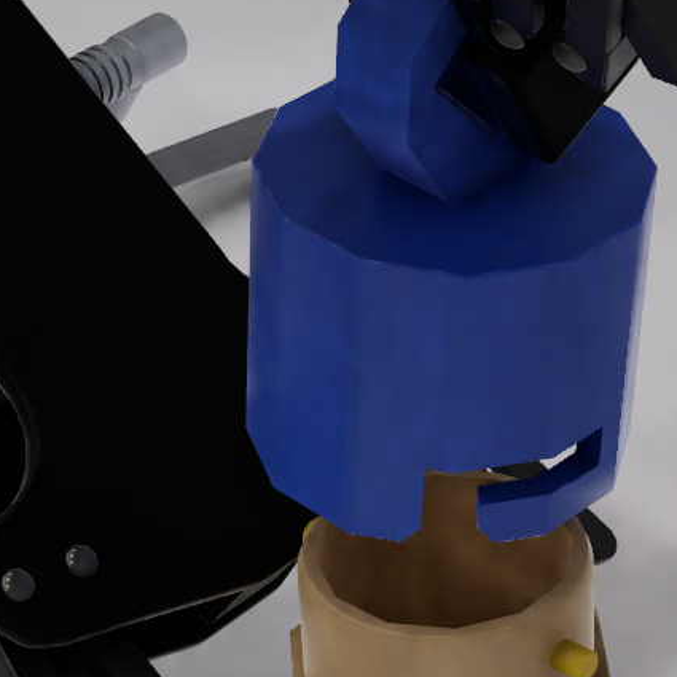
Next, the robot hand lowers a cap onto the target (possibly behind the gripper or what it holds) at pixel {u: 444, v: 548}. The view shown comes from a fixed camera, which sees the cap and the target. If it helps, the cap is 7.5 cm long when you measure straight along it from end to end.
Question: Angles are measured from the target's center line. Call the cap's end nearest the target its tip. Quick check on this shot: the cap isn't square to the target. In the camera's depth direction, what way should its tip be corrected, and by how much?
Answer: Toward the camera, 1.7°
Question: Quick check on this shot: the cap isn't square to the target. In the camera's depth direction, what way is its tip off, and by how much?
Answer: Away from the camera, 1.7°
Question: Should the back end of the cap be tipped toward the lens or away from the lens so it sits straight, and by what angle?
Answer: Away from the lens, 1.7°
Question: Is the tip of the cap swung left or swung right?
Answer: It's swung left.
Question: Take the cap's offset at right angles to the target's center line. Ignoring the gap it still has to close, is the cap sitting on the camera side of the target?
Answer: No
